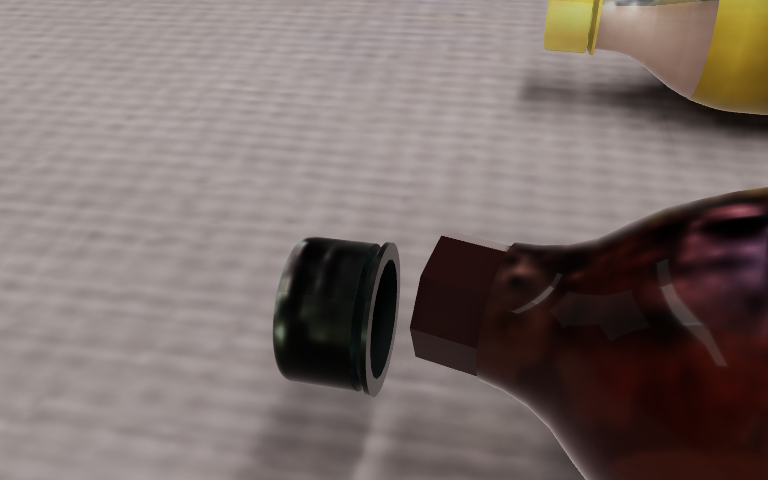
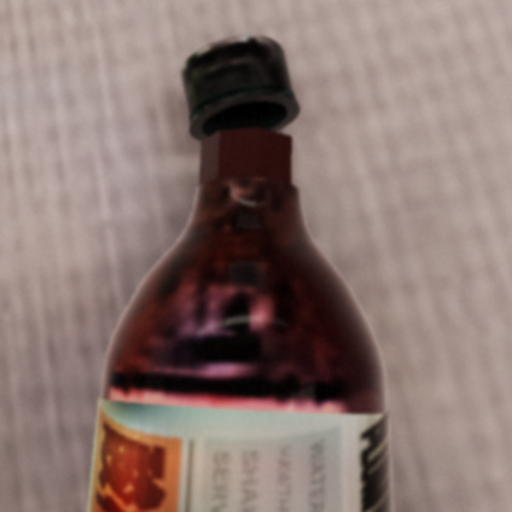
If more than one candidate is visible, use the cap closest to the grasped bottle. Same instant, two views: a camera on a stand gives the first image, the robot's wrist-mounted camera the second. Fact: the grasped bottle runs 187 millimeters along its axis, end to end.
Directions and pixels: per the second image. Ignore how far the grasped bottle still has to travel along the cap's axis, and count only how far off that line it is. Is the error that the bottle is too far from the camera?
No
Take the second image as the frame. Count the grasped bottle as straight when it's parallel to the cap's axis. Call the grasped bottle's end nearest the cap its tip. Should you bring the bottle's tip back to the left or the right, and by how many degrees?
The left, 13°
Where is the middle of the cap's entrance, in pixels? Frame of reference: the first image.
[384, 318]
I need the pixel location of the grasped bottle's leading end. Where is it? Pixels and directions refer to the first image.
[436, 293]
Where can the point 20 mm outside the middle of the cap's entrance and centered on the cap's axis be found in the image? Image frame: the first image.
[488, 331]
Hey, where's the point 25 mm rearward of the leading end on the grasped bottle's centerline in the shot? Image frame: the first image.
[573, 331]
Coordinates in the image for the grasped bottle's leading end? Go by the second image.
[249, 145]
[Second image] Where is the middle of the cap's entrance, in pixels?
[244, 121]
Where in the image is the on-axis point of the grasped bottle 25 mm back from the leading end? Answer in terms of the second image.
[246, 244]
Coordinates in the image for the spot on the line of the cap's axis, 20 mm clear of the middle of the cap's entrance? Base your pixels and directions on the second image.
[259, 192]
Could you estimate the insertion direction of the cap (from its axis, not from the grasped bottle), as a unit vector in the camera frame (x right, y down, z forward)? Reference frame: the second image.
[-0.18, -0.95, 0.27]
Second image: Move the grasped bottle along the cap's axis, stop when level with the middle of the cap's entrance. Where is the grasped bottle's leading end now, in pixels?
[241, 108]
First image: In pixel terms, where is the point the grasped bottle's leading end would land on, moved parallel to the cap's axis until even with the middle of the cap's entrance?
[381, 286]
